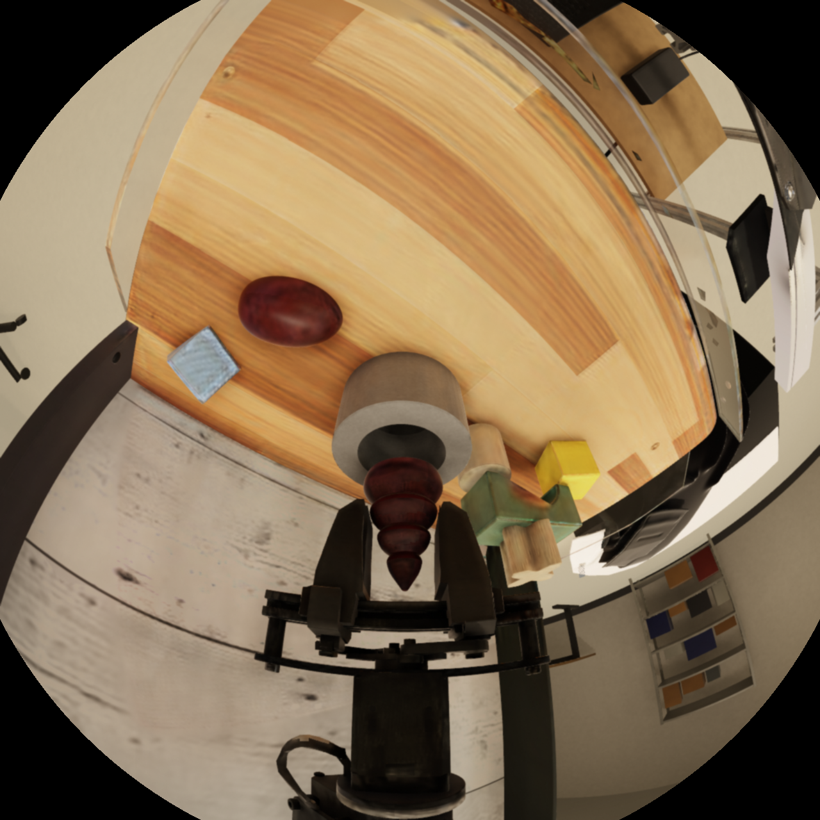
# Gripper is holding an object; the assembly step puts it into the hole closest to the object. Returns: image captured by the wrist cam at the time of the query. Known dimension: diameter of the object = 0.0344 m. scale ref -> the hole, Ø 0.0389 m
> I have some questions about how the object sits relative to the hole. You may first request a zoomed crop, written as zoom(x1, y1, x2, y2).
zoom(330, 340, 560, 570)
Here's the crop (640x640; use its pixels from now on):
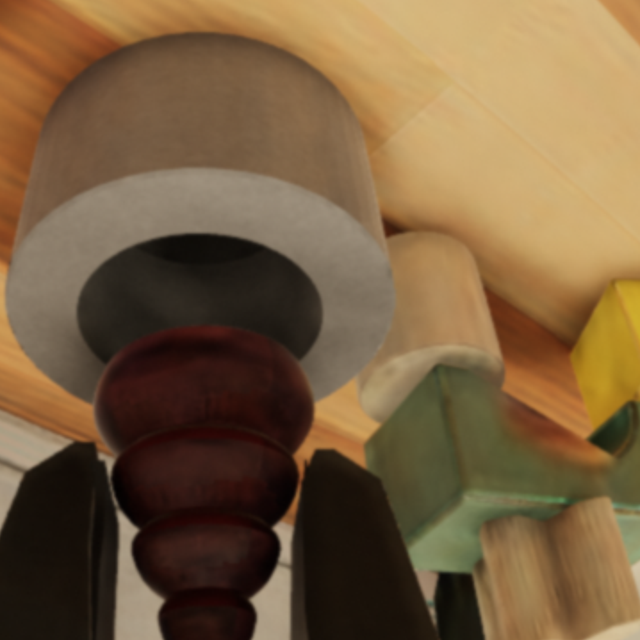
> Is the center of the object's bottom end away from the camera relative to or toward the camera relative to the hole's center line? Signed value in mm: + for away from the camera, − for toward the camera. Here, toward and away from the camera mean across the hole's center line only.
7.3
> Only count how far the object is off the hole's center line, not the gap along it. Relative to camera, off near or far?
Far
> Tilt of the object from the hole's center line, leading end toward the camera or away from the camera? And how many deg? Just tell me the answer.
Toward, 4 degrees
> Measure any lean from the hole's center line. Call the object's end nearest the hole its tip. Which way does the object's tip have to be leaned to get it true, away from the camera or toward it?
Away
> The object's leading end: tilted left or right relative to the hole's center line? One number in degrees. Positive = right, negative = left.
-1
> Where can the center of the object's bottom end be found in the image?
[203, 372]
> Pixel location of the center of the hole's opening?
[199, 322]
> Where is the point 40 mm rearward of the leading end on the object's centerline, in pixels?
[207, 611]
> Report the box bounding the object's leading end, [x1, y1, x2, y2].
[109, 316, 297, 419]
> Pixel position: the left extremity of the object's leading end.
[109, 372]
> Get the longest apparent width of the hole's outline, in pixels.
246 px
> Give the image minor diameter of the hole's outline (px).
159 px
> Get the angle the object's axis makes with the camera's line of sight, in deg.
57 degrees
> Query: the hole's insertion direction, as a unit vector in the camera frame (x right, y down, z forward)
[-0.01, -0.66, 0.75]
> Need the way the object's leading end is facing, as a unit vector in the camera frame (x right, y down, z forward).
[-0.02, -0.71, 0.70]
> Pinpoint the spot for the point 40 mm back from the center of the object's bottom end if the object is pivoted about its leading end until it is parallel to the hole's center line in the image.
[202, 605]
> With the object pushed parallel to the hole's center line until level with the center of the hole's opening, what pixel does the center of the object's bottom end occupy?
[203, 350]
